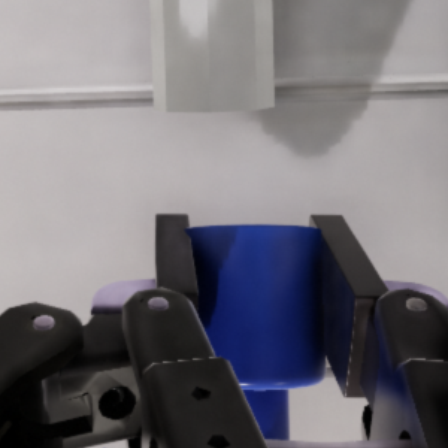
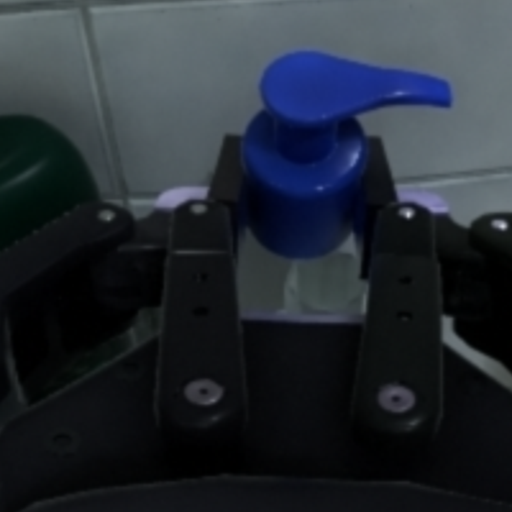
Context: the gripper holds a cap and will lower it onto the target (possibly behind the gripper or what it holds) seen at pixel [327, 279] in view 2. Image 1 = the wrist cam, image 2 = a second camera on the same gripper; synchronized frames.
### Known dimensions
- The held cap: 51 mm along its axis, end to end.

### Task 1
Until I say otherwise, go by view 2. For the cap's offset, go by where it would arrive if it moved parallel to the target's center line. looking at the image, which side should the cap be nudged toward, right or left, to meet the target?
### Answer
right
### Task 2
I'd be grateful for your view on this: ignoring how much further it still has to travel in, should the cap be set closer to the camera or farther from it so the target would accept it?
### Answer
closer
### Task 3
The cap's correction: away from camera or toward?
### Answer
Toward the camera.
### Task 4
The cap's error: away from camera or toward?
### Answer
Away from the camera.
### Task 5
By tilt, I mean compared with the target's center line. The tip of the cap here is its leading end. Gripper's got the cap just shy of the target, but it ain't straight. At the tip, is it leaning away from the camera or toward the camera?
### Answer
Away
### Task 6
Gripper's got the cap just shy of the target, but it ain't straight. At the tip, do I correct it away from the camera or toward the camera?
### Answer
Toward
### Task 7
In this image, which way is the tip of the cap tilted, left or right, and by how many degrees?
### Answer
Left, 2 degrees
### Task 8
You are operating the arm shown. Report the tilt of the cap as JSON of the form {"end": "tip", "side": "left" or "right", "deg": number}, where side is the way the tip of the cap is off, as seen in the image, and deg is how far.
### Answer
{"end": "tip", "side": "left", "deg": 2}
